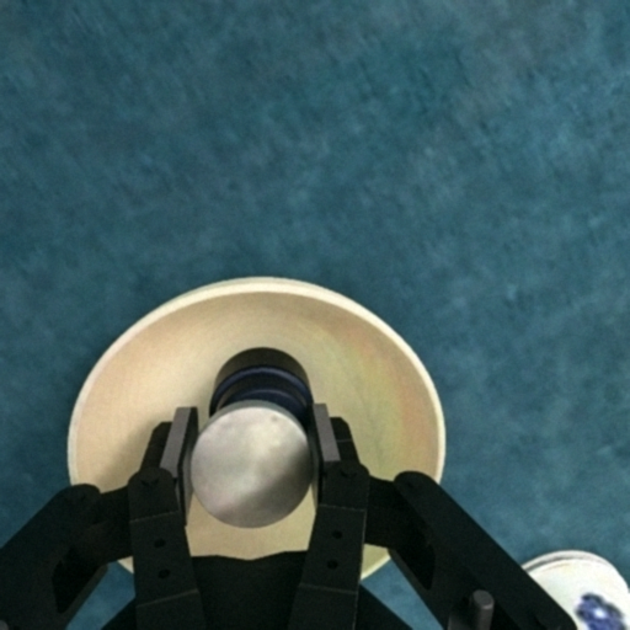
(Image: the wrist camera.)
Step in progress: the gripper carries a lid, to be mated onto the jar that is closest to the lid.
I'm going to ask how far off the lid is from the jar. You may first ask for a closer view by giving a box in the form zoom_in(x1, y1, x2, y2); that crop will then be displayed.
zoom_in(140, 380, 320, 560)
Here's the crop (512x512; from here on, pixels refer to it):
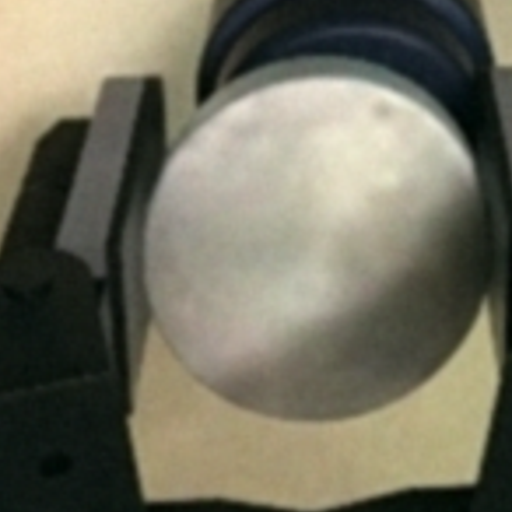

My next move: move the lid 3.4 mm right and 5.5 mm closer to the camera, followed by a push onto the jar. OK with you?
Not yet. Swing the lid's rear end 16 degrees farther from the camera, pivoting on its leading end. Then make that move, and push it straight on.
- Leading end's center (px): (320, 217)
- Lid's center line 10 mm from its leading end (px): (319, 245)
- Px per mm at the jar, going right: 8.0
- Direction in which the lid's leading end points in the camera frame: [-0.10, -0.05, 0.99]
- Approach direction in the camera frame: [-0.10, -0.32, 0.94]
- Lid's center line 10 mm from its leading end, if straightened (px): (318, 266)
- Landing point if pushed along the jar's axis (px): (320, 184)
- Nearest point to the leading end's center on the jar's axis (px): (348, 178)
